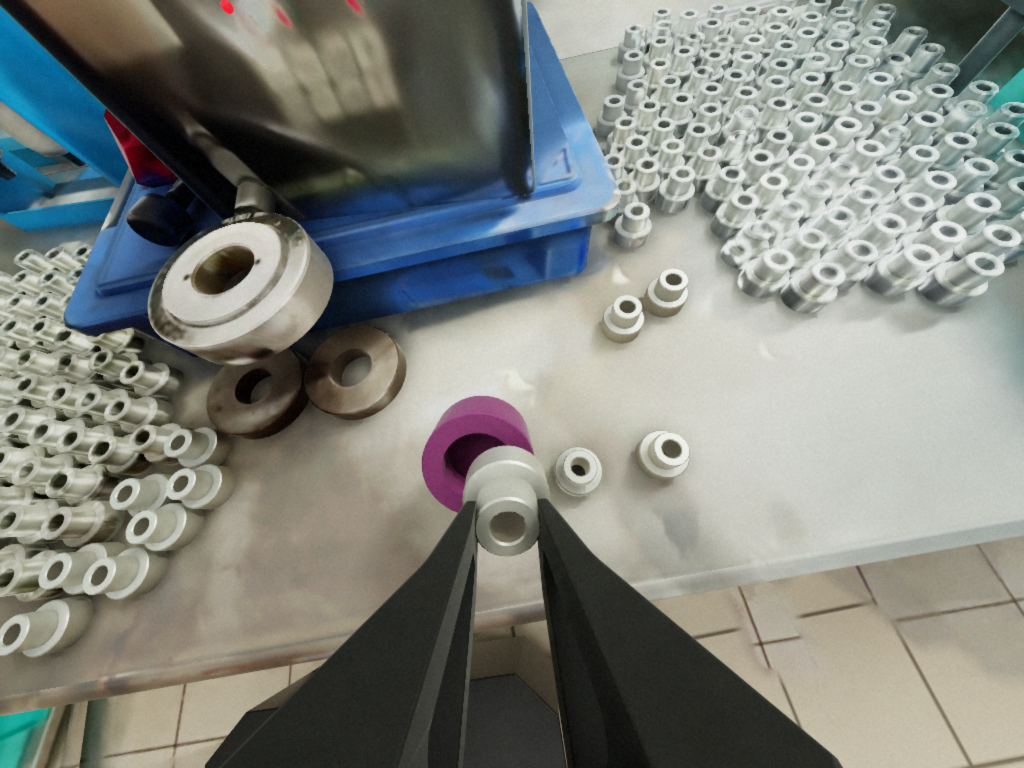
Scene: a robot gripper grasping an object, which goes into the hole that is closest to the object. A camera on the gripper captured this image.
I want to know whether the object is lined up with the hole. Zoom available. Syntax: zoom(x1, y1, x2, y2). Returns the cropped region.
zoom(420, 370, 620, 570)
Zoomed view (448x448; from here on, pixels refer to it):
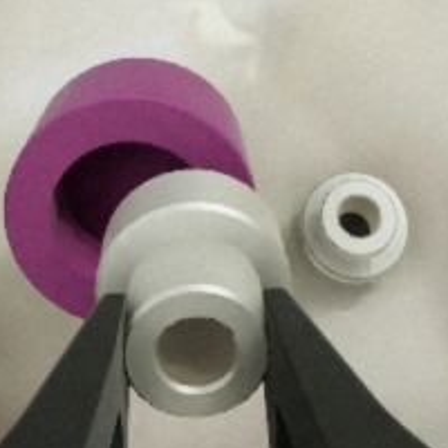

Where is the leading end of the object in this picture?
(192, 252)

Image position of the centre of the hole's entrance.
(130, 217)

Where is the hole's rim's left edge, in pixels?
(49, 212)

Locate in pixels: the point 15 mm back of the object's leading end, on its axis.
(194, 306)

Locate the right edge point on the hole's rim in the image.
(211, 222)

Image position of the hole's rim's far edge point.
(126, 290)

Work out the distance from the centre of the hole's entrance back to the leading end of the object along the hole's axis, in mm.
24.8 mm

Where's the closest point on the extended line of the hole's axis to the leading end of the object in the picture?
(120, 287)

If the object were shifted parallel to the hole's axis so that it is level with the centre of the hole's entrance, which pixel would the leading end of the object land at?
(191, 188)

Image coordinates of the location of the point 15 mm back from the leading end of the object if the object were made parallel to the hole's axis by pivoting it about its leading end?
(193, 306)

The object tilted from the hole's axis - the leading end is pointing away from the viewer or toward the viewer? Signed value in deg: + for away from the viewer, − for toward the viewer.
0.2

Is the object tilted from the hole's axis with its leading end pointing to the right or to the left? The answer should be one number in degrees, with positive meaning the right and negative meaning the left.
-0.6

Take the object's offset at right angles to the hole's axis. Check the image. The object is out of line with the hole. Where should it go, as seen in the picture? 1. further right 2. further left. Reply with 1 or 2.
2

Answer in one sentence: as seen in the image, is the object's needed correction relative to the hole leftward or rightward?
Its needed correction is leftward.

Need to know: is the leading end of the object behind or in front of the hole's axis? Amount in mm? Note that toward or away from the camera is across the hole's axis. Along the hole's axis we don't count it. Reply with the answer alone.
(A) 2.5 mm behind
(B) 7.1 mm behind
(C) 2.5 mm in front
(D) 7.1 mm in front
D

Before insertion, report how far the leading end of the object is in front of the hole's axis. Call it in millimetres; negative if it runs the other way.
7.1
